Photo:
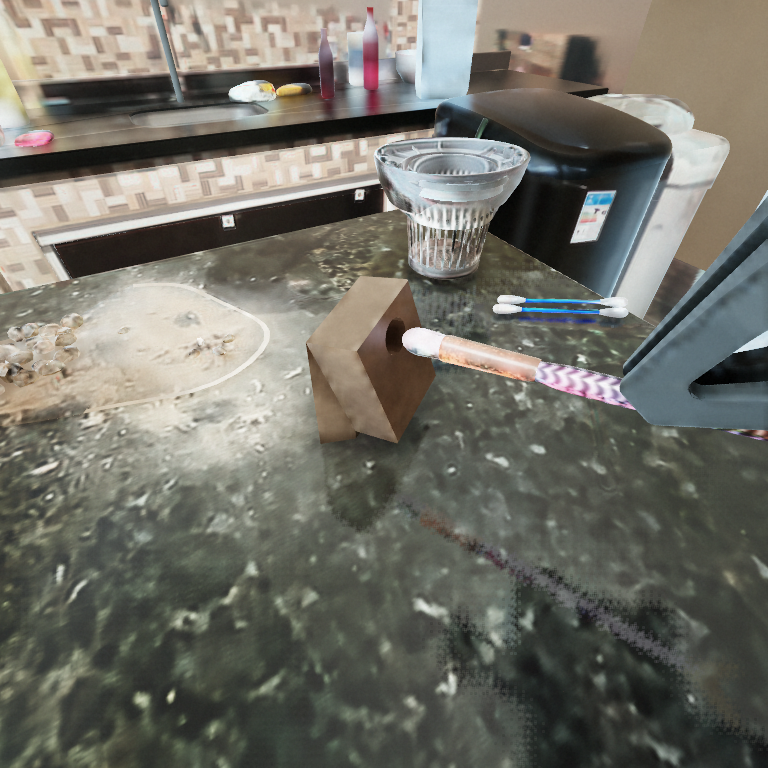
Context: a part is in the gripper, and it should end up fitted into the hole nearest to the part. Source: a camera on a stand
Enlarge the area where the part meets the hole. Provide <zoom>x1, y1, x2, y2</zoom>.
<zoom>370, 270, 520, 420</zoom>
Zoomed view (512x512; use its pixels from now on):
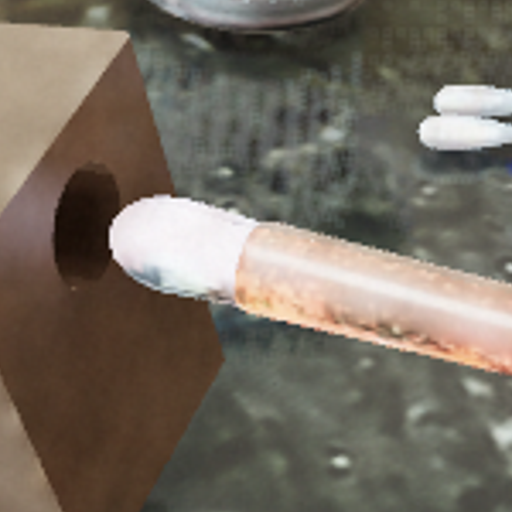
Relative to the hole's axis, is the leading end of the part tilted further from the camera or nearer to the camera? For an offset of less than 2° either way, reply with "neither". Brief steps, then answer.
If it were straight, the part would be seen about 60° from end-on
It's seen about 65° from end-on
Its back end leans 65 - 60 = 5° further from the camera, so its leading end points nearer to the camera
Answer: Nearer
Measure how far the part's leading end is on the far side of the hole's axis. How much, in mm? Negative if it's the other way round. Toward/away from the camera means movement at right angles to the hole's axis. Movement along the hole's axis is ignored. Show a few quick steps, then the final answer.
Leading end at (113, 230), hole at (87, 226)
Gap along the axis ≈ 2.9 mm
Pushed straight in, it lands at (89, 226)
Its miss has a component of 1.7 px further from the camera
Scale that way ≈ 4.9 px/mm
Offset = 1.7 / 4.9 = 0.3 mm
Answer: 0.3
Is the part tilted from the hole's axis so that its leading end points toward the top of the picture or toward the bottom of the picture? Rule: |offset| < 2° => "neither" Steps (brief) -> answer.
Leading end at (113, 230)
30 mm back along its center line: (394, 300)
If it were straight, that would be at (393, 271)
The difference has a component of 28.6 px toward the bottom of the picture
At about 10.81 px/mm, that's 28.6 / 10.81 = 2.6 mm
Its back end leans asin(2.6 / 30) = 5° that way, so its leading end points toward the top of the picture
Answer: Up
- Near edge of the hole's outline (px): (53, 221)
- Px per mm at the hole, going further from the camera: 4.9
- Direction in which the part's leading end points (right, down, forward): [-0.86, -0.27, 0.44]
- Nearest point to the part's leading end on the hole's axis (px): (111, 229)
